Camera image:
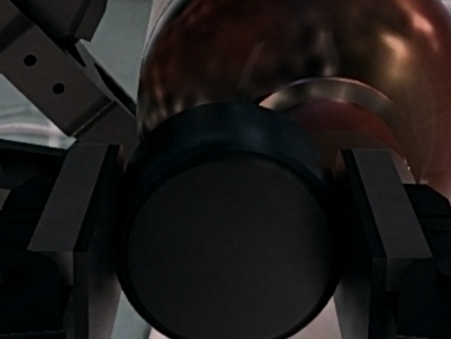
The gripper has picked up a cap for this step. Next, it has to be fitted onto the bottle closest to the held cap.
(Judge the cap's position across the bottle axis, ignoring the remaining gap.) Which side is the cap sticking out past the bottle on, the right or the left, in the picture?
left
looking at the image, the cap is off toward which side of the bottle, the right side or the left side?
the left side
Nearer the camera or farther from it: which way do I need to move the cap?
Farther from it.
